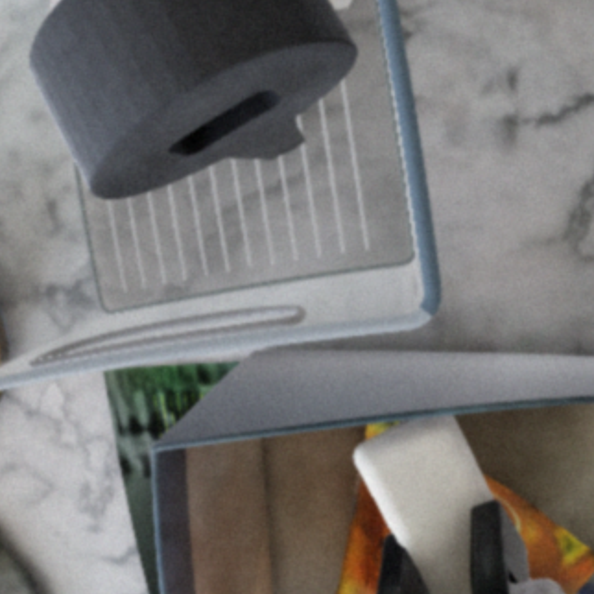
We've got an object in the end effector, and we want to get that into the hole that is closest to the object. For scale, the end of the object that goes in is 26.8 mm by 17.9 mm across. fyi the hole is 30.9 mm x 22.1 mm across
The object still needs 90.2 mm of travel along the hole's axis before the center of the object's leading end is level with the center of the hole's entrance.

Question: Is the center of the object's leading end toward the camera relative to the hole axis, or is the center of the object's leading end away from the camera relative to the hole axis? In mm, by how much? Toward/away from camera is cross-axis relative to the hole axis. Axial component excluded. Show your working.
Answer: Leading end at (396, 427), hole at (226, 123)
Gap along the axis ≈ 90.2 mm
Pushed straight in, it lands at (220, 104)
Its miss has a component of 19.5 px toward the camera
Scale that way ≈ 1.04 px/mm
Offset = 19.5 / 1.04 = 18.8 mm
Final answer: Toward, 18.8 mm
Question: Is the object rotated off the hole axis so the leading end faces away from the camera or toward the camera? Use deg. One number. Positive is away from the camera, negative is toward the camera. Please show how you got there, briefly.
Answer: If it were straight, the object would be seen about 107° from end-on
It's seen about 103° from end-on
Its back end leans 107 - 103 = 4° toward the camera, so its leading end points away from the camera
Final answer: 4
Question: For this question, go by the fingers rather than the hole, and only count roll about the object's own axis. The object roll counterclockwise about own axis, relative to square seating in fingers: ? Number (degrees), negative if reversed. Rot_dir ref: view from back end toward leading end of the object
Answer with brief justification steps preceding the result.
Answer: Across its leading end, its midline runs from (353, 451) to (439, 404)
Square in the fingers, that would run from (355, 444) to (440, 409)
So it's rolled about 28° clockwise
Final answer: -28
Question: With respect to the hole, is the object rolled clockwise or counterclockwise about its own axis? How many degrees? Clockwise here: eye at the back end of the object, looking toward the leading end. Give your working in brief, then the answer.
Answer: Across its leading end, its midline runs from (353, 451) to (439, 404)
Matched to the hole, that would run from (353, 447) to (441, 407)
So it's rolled about 17° clockwise
Final answer: Clockwise, 17°
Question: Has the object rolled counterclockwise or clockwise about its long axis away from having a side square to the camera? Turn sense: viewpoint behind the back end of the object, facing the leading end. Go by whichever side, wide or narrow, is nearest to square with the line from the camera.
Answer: Clockwise
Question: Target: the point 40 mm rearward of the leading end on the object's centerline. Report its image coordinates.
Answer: (462, 558)
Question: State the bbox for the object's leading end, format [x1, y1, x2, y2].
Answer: [349, 401, 448, 456]
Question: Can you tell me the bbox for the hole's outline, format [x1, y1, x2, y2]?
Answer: [163, 86, 284, 156]
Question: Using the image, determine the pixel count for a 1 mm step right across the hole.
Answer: 3.8
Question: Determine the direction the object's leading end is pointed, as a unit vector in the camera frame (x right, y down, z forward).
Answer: [-0.45, -0.87, -0.20]
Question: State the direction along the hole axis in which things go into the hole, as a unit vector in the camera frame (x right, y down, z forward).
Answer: [-0.46, -0.84, -0.27]
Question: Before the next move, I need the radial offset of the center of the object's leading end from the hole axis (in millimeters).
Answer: 18.8 mm
